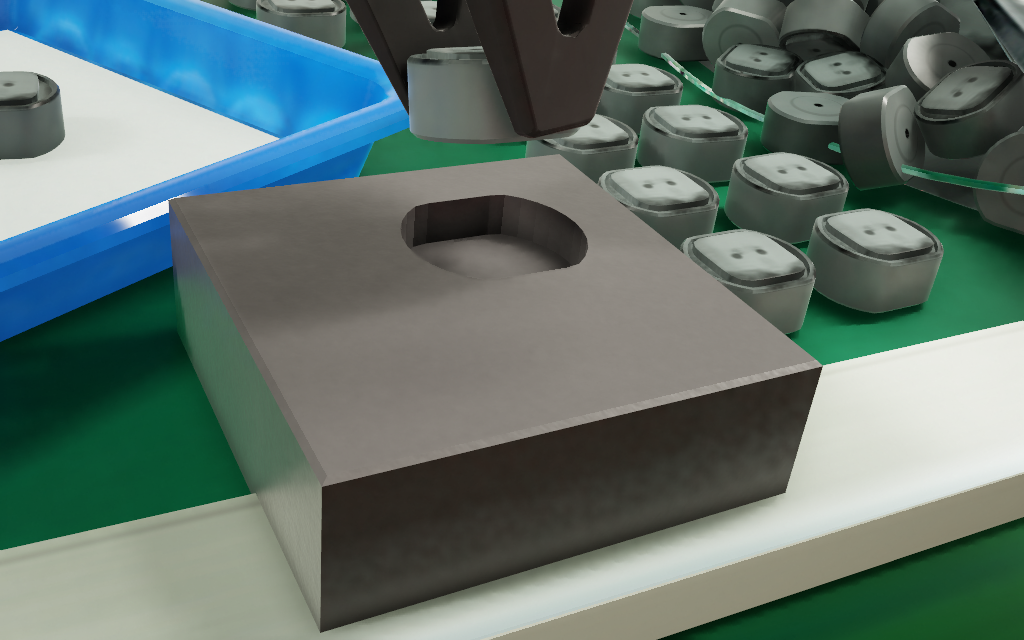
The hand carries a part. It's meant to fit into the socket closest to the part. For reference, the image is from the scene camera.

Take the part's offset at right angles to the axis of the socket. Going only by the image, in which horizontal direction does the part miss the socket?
Leftward
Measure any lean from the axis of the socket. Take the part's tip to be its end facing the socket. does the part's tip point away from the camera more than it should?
no
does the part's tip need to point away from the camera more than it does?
yes
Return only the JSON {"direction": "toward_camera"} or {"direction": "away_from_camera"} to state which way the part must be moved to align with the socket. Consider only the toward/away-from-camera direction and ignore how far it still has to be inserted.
{"direction": "away_from_camera"}
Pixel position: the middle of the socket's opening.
[494, 234]
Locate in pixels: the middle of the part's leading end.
[495, 135]
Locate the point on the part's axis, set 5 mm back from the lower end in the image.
[494, 104]
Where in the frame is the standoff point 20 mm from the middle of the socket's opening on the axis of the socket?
[505, 126]
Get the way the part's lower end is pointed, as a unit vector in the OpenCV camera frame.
[0.01, 0.96, 0.29]
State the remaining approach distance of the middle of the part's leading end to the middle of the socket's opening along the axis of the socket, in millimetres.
19 mm
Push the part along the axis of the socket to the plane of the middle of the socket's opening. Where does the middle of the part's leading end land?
[485, 236]
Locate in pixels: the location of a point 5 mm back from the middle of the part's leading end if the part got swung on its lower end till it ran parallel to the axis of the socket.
[498, 106]
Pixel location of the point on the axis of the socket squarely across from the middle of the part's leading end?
[504, 133]
